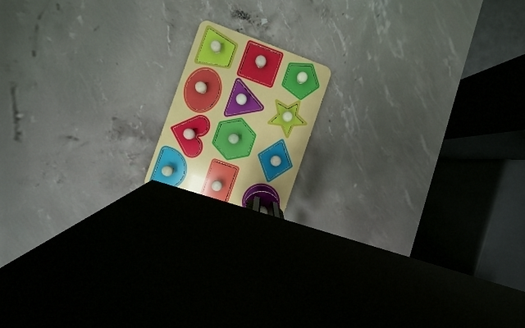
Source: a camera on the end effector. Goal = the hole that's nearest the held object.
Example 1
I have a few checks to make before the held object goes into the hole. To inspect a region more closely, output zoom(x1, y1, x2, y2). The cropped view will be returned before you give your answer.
zoom(220, 150, 320, 250)
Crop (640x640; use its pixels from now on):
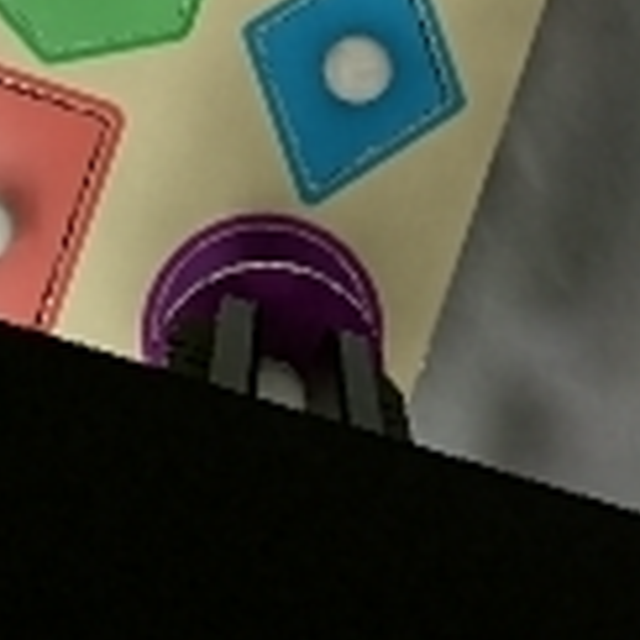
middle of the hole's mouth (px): (263, 334)
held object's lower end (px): (266, 378)
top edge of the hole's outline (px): (263, 226)
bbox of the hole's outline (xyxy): [155, 226, 369, 441]
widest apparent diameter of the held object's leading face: 236 px
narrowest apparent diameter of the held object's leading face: 228 px
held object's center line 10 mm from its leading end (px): (268, 397)
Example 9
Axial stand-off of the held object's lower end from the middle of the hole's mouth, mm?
Hard to tell when looking along the axis: about 6 to 31 mm. A look from the side would help.
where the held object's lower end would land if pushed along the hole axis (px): (259, 344)
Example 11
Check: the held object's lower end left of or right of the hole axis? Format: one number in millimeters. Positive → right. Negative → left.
-1
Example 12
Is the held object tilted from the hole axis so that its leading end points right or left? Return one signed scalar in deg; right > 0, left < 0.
+1
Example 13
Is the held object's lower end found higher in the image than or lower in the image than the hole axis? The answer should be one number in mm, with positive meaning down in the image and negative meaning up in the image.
+2
